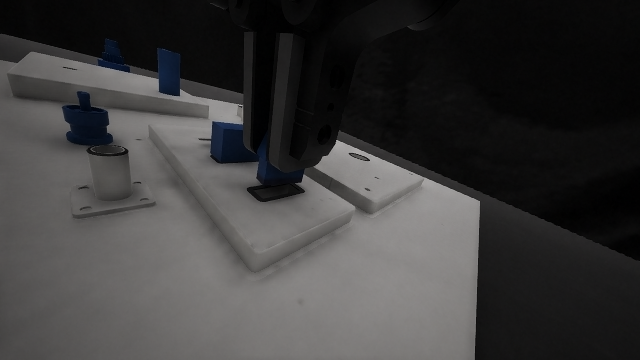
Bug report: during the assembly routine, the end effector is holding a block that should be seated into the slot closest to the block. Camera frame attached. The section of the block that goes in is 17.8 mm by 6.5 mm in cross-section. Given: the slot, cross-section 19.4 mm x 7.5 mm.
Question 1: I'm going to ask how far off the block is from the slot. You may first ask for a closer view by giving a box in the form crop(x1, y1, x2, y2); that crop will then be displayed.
crop(210, 120, 310, 220)
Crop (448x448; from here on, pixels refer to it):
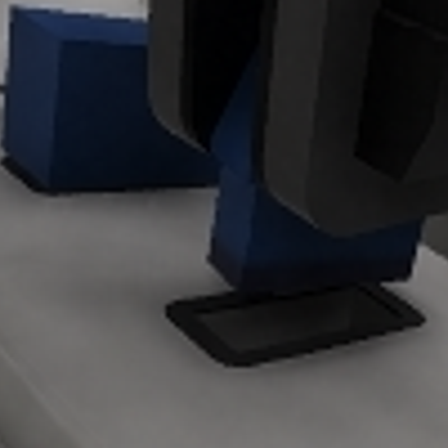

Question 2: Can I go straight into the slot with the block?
Not yet. Twist the block 8° counterclockwise, as seen from its top. Then slide it straight in.

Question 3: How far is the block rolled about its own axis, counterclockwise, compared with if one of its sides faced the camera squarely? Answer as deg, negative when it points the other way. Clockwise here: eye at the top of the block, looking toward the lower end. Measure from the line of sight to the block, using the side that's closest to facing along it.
34

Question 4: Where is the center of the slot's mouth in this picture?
(304, 313)

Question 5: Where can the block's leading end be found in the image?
(313, 271)

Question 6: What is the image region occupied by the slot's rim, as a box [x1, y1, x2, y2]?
[188, 282, 405, 353]

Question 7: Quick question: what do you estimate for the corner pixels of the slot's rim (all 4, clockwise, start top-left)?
(188, 311), (357, 282), (405, 316), (236, 353)

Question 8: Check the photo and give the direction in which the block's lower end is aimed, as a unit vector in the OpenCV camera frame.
[-0.26, 0.90, 0.36]

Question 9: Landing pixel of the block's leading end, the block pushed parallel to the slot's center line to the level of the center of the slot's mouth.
(304, 311)
